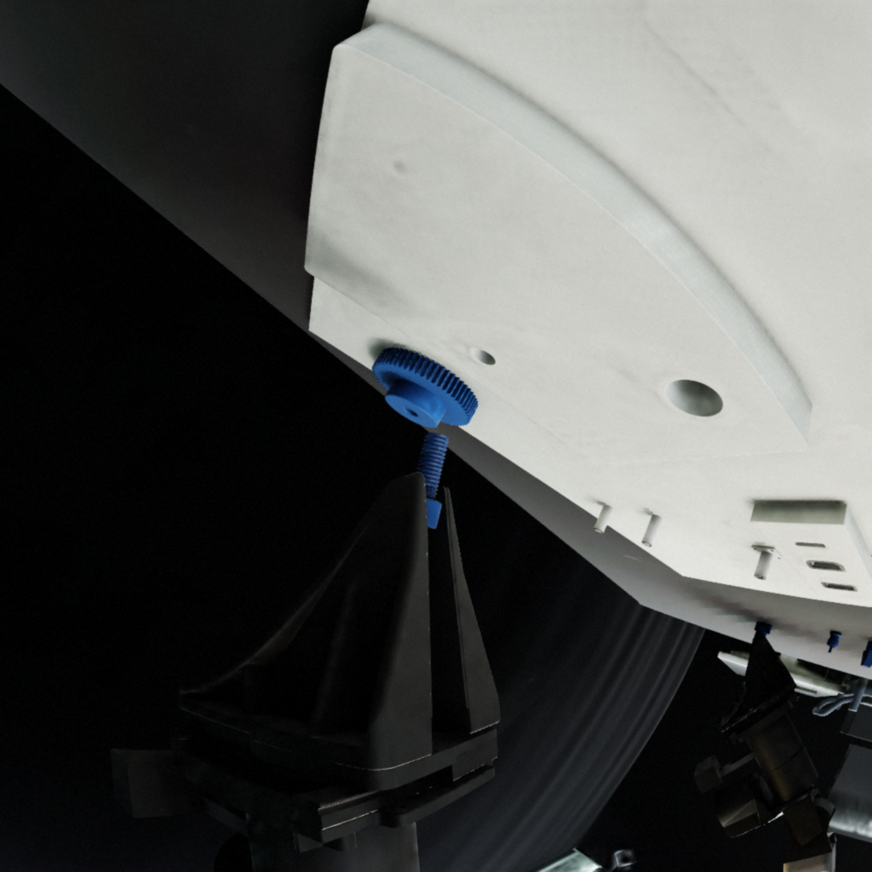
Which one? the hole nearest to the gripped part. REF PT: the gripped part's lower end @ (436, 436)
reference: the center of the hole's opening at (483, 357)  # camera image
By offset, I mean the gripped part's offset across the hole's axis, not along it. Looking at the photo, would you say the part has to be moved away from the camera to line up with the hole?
Yes
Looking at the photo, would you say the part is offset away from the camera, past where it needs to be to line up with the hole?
No
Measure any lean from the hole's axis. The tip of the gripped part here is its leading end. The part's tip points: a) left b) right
a
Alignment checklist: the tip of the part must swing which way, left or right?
right
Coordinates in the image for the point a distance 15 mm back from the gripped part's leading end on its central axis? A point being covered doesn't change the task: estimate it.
(426, 481)
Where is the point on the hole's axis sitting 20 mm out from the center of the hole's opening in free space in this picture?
(457, 403)
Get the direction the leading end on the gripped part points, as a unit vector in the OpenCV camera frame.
[0.23, -0.95, 0.23]
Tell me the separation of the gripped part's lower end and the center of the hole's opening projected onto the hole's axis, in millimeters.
34.6 mm
